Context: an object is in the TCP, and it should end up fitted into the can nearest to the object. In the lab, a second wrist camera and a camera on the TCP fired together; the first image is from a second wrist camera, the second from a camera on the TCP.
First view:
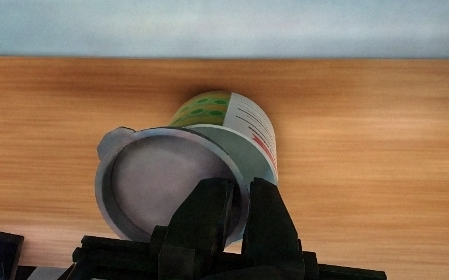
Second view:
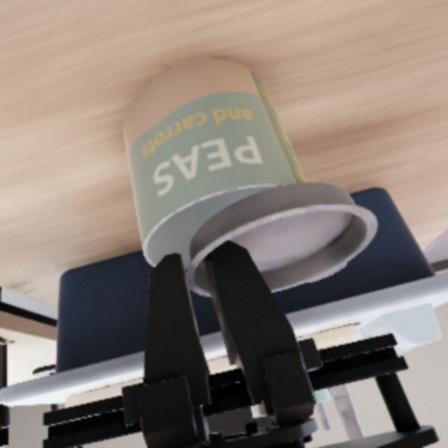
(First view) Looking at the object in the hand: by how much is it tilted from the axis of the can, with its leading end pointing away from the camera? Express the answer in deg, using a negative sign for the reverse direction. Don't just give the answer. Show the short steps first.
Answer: If it were straight, the object would be seen about 32° from end-on
It's seen about 34° from end-on
Its rear end leans 34 - 32 = 2° away from the camera, so its leading end points toward the camera
So: -2
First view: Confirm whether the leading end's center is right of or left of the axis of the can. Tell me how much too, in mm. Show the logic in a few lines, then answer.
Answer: Leading end at (176,187), can at (207,189)
Gap along the axis ≈ 2.3 mm
Pushed straight in, it lands at (177,184)
Its miss has a component of 30.3 px left
Scale that way ≈ 2.21 px/mm
Offset = 30.3 / 2.21 = 13.7 mm
So: Left, 13.7 mm
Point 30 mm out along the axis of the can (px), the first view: (196,228)
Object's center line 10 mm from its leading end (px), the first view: (171,199)
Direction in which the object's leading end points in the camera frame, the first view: [0.09, -0.42, 0.90]
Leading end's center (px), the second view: (269,236)
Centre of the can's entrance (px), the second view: (230,238)
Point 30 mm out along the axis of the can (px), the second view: (254,318)
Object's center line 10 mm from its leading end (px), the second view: (278,260)
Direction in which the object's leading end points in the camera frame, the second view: [-0.21, -0.87, 0.45]
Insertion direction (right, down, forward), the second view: [-0.22, -0.88, 0.41]
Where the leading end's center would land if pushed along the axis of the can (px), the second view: (267,231)
